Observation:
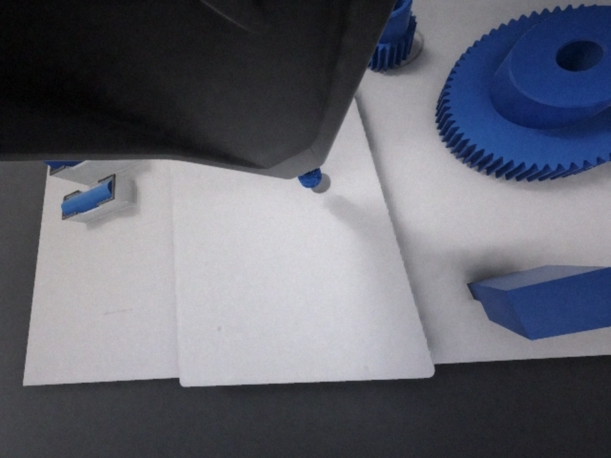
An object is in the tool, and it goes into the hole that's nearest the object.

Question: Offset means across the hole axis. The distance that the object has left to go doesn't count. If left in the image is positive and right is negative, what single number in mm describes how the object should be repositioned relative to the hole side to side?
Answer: -1.0 mm

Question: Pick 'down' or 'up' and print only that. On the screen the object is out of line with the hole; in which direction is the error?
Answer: down

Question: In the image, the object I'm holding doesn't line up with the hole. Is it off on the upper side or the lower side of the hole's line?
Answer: lower
